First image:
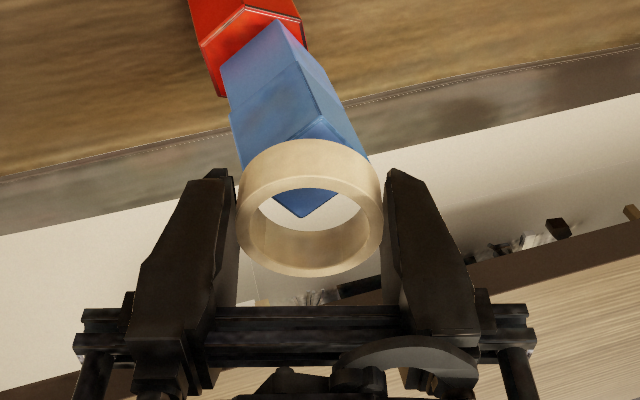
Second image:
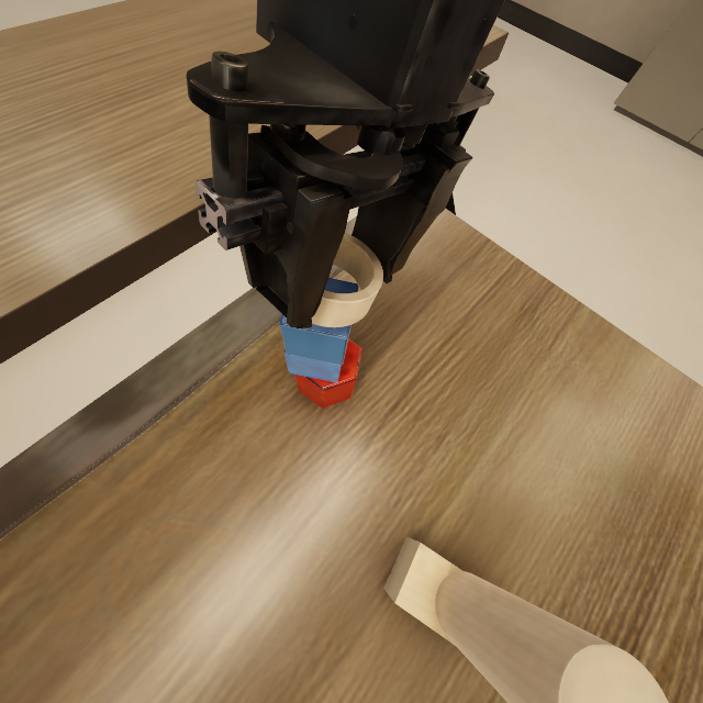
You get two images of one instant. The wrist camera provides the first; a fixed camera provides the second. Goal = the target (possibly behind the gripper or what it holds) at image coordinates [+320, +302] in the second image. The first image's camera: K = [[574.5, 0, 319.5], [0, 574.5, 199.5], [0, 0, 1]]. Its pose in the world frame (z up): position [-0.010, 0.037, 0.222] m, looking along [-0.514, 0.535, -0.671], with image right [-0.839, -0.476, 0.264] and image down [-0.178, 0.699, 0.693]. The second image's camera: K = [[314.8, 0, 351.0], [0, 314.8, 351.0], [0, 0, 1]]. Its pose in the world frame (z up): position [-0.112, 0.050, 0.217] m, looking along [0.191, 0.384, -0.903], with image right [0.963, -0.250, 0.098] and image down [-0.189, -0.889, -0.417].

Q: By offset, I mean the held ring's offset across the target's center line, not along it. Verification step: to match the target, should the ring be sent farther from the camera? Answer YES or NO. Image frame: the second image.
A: NO

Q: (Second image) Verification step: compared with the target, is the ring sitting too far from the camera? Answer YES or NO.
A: YES

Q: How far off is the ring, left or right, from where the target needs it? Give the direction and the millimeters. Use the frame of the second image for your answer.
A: 2 mm right

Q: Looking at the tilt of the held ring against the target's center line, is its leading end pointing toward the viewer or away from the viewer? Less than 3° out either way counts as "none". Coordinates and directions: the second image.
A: toward

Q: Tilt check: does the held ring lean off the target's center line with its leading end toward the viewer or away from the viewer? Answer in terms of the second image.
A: toward
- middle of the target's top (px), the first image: (310, 173)
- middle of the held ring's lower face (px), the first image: (309, 192)
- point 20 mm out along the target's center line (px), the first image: (329, 221)
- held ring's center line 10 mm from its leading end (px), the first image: (309, 217)
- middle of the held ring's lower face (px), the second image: (324, 289)
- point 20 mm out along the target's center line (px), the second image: (321, 273)
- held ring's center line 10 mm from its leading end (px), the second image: (330, 271)
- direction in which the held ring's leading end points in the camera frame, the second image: [-0.29, 0.54, 0.79]
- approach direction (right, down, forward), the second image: [-0.10, 0.42, 0.90]
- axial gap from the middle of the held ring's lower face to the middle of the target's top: 0.008 m
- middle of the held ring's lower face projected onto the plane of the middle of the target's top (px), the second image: (324, 299)
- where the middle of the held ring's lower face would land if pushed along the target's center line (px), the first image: (303, 175)
